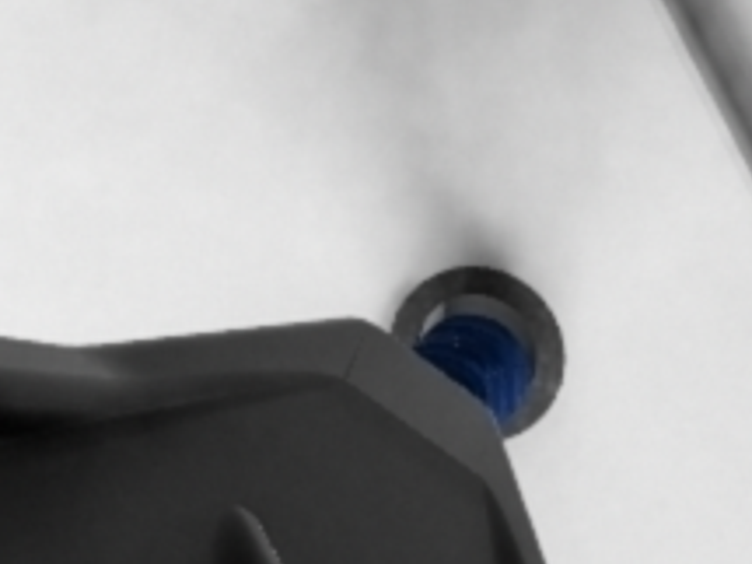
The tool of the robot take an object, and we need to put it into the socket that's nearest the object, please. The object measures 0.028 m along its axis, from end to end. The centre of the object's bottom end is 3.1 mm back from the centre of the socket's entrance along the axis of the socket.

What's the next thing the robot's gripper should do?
Tilt the object's tail end 4° right and 7° up in the image, pivoting on its leading end. Then guide it straight in.
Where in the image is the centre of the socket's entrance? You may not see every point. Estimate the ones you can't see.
[475, 355]
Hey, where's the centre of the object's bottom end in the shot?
[473, 367]
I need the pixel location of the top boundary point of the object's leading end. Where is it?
[472, 311]
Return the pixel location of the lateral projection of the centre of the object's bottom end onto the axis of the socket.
[466, 364]
